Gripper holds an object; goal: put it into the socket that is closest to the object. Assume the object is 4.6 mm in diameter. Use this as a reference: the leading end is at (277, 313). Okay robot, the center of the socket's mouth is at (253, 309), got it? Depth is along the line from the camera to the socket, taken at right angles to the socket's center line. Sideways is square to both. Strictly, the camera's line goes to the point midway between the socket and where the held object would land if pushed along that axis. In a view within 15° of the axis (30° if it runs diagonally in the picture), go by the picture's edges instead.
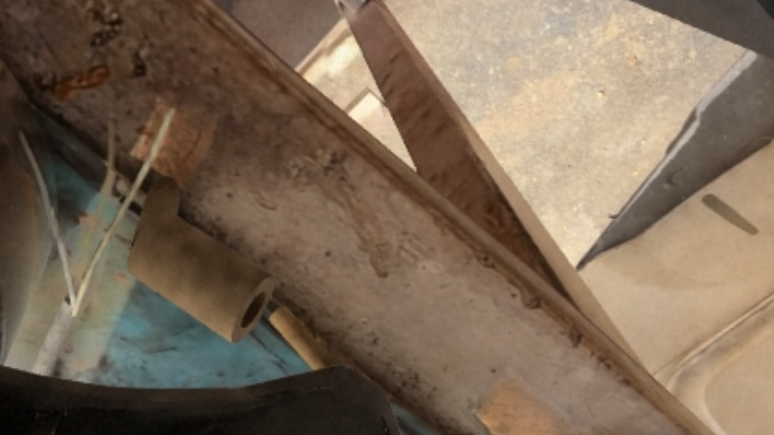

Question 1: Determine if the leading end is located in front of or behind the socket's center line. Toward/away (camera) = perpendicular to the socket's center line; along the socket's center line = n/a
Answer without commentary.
in front
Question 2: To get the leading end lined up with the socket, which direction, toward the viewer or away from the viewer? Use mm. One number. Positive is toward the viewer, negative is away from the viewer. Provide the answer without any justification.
-8.1
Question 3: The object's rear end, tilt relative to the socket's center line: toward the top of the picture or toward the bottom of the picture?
down
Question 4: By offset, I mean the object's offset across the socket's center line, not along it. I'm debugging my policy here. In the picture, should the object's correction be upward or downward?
Downward
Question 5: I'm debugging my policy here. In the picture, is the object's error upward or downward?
Upward
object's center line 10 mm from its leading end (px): (309, 348)
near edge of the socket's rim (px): (248, 306)
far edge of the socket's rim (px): (258, 312)
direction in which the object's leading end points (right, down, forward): [-0.66, -0.61, 0.43]
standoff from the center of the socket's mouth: 7.1 mm
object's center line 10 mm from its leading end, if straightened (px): (316, 338)
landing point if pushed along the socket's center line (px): (250, 295)
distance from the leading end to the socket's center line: 8.3 mm
